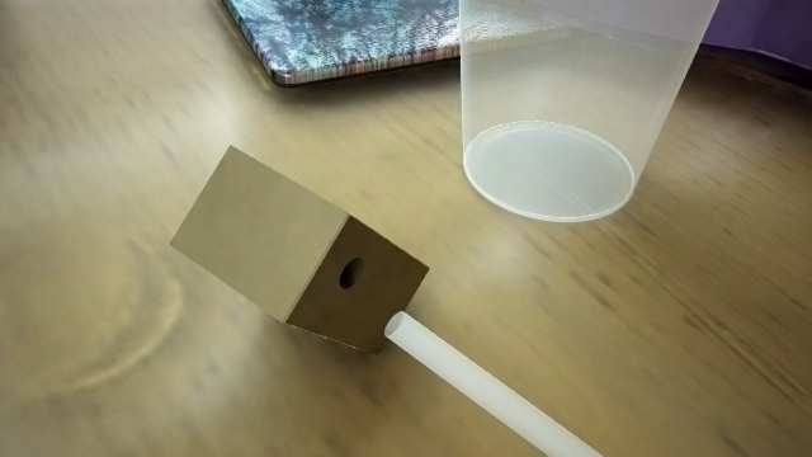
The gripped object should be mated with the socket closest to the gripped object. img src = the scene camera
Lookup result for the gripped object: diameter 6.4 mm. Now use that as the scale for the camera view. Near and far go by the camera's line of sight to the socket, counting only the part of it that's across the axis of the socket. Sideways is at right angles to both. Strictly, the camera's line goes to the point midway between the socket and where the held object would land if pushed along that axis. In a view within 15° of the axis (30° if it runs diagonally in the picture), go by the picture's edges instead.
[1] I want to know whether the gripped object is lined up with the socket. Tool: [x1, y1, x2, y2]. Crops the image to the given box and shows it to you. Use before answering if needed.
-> [260, 200, 510, 450]
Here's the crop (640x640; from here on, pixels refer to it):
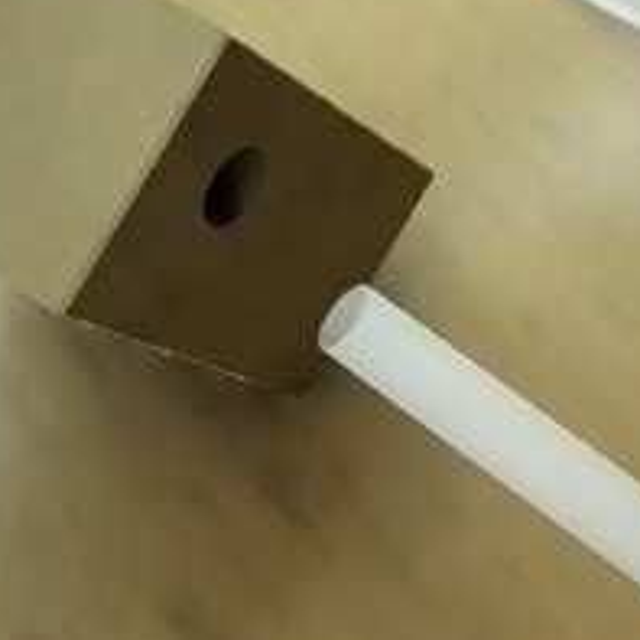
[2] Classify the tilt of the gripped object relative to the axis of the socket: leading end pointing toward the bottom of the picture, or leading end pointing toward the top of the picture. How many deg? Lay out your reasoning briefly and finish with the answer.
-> Leading end at [343, 316]
20 mm back along its center line: [529, 452]
If it were straight, that would be at [533, 438]
The difference has a component of 14.3 px toward the bottom of the picture
At about 12.51 px/mm, that's 14.3 / 12.51 = 1.1 mm
Its tail end leans asin(1.1 / 20) = 3° that way, so its leading end points toward the top of the picture
Answer: 3° up
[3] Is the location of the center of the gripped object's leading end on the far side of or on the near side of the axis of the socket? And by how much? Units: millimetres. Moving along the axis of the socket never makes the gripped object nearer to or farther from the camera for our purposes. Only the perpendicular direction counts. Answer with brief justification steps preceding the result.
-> Leading end at [343, 316], socket at [235, 186]
Gap along the axis ≈ 14.2 mm
Pushed straight in, it lands at [221, 238]
Its miss has a component of 15.5 px to the far side
Scale that way ≈ 5.6 px/mm
Offset = 15.5 / 5.6 = 2.8 mm
Answer: 2.8 mm to the far side
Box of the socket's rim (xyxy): [203, 145, 265, 227]
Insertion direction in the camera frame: [-0.77, -0.43, 0.47]
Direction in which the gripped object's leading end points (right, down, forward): [-0.76, -0.50, 0.43]
